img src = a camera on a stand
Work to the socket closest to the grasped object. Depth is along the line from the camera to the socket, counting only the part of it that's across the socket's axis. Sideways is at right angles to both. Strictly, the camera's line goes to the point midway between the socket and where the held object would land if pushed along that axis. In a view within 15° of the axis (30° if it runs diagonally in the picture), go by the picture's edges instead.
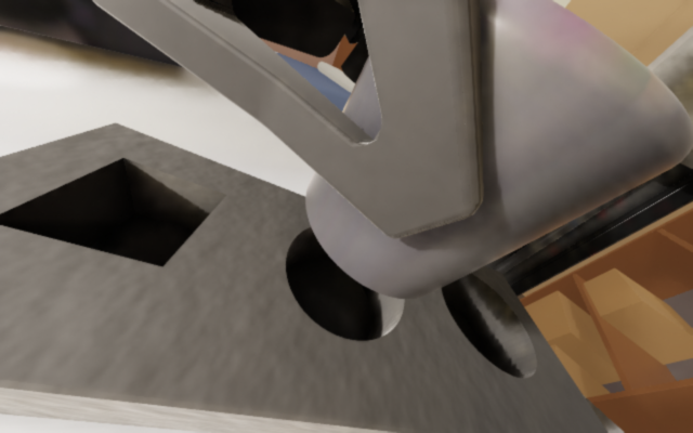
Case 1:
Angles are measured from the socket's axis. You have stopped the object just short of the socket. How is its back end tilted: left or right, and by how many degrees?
Right, 5°

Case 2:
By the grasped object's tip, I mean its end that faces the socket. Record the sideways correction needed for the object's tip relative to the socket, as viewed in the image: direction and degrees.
Right, 5°

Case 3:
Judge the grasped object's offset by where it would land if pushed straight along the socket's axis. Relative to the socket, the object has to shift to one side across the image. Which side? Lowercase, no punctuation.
right

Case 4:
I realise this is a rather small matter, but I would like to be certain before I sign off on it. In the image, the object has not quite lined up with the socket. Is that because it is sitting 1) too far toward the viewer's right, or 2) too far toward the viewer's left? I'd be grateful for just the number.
2

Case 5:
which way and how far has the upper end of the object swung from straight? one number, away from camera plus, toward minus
-6°

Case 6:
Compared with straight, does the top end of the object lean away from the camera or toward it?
toward

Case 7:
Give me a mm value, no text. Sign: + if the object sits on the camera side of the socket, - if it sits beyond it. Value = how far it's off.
2

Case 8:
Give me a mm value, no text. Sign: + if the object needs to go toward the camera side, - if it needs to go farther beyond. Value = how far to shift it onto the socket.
-2
